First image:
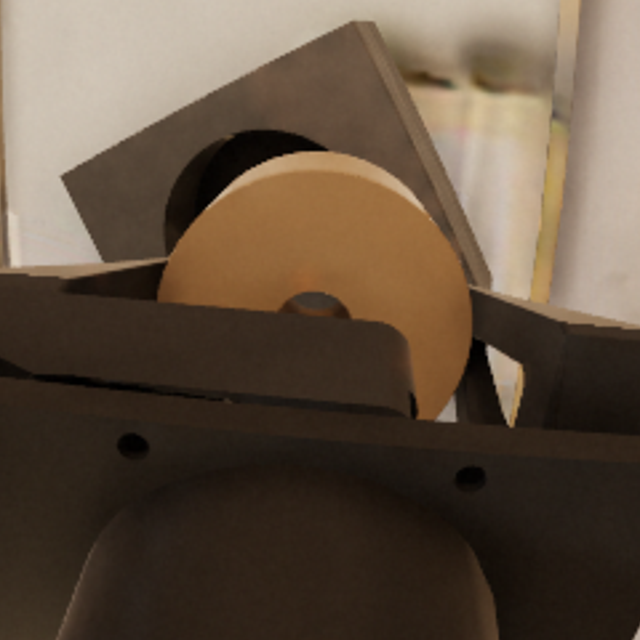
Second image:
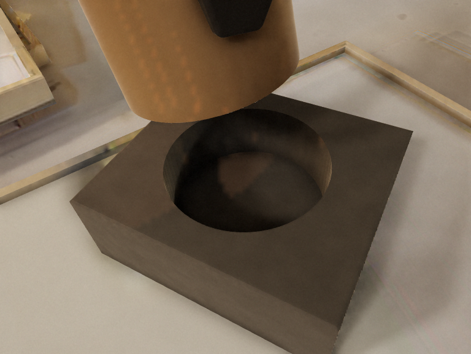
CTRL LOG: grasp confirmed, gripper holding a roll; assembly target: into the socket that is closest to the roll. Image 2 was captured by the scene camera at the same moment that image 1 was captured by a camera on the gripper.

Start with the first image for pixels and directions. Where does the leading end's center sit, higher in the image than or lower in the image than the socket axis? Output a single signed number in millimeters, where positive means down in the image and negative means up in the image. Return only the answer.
0.8
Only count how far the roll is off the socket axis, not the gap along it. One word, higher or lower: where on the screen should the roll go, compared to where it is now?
higher
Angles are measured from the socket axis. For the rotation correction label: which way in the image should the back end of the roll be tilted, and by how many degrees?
Left, 12°
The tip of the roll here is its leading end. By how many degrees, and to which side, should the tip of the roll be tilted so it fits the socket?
12° to the right
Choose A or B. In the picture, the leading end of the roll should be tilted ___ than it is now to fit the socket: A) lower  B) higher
B
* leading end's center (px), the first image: (316, 278)
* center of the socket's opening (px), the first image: (267, 240)
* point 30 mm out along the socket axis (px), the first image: (237, 267)
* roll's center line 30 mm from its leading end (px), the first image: (314, 308)
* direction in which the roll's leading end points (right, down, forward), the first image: [0.11, -0.28, 0.95]
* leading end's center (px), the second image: (211, 73)
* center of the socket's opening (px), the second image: (246, 161)
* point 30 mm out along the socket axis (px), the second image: (242, 103)
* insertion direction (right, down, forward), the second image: [0.07, 0.66, 0.75]
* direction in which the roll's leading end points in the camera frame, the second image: [0.24, 0.74, 0.63]
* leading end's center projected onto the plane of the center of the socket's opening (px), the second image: (219, 132)
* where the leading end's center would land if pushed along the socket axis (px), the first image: (338, 249)
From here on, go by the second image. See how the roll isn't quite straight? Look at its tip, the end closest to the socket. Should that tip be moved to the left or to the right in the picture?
Left
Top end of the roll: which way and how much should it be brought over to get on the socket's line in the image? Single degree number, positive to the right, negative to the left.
9°
